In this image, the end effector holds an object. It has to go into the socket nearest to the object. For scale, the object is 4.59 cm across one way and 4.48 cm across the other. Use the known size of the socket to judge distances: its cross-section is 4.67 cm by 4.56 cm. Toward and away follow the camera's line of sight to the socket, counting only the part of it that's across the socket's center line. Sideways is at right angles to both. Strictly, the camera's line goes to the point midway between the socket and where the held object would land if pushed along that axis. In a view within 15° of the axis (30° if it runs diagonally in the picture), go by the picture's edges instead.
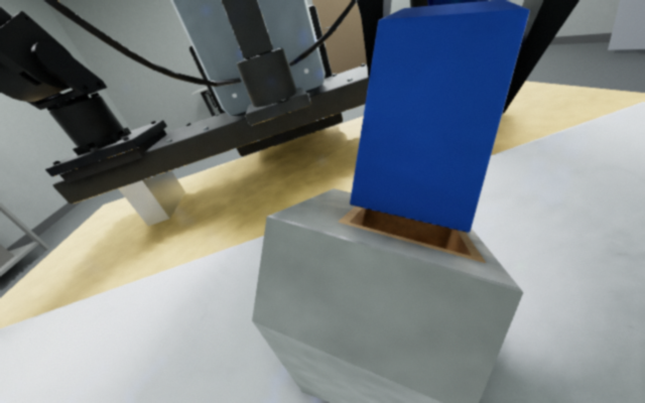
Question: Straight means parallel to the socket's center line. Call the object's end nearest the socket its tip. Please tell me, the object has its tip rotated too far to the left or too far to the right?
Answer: Too far to the right.
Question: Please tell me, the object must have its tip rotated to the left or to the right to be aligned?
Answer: To the left.
